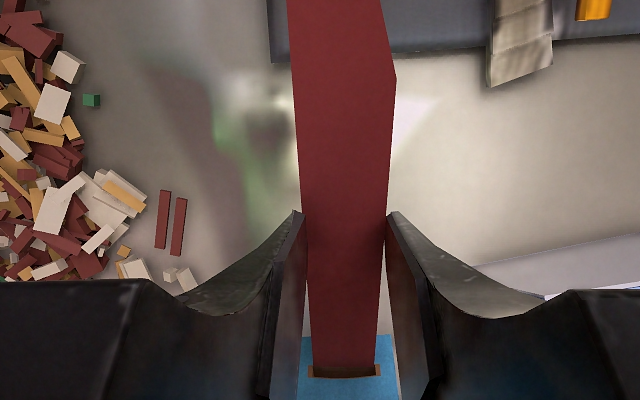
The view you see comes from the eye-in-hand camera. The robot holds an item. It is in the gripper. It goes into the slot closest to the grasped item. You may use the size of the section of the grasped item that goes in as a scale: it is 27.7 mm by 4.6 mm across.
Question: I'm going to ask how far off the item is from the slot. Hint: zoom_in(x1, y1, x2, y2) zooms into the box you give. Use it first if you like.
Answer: zoom_in(250, 180, 470, 400)
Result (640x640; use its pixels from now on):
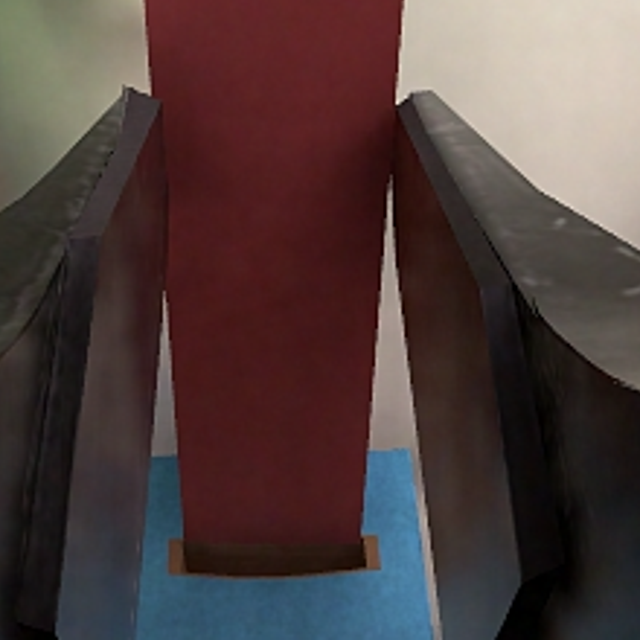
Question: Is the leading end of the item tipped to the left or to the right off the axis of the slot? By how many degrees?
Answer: 1 deg left
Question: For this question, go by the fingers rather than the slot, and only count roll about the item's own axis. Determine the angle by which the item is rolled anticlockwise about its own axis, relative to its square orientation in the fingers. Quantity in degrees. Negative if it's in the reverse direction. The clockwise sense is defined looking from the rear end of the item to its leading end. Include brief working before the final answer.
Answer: Across its leading end, its midline runs from [184, 531] to [360, 533]
Square in the fingers, that would run from [184, 532] to [360, 532]
So it's rolled about 0°
So: 0
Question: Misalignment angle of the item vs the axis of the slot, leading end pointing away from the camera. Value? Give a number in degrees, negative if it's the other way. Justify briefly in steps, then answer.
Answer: If it were straight, the item would be seen about 26° from end-on
It's seen about 33° from end-on
Its rear end leans 33 - 26 = 7° further from the camera, so its leading end points nearer to the camera
So: -7
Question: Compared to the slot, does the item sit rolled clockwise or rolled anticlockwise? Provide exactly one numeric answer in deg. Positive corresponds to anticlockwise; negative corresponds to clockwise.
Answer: -1
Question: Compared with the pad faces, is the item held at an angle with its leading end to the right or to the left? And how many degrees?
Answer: 0 deg
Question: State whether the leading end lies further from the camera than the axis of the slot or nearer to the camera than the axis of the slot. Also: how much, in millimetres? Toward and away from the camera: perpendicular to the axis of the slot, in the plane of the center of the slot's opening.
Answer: 2.1 mm further
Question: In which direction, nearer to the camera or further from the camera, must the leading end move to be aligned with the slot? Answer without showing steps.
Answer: Nearer
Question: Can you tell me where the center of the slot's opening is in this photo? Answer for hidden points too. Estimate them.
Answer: [273, 557]
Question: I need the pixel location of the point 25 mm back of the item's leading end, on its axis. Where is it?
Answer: [270, 430]
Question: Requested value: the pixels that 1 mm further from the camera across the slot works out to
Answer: 6.2
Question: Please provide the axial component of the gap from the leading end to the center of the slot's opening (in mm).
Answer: 4.2
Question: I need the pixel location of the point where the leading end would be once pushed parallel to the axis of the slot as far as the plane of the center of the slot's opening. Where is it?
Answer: [272, 544]
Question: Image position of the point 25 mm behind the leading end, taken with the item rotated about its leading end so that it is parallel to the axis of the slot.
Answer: [268, 450]
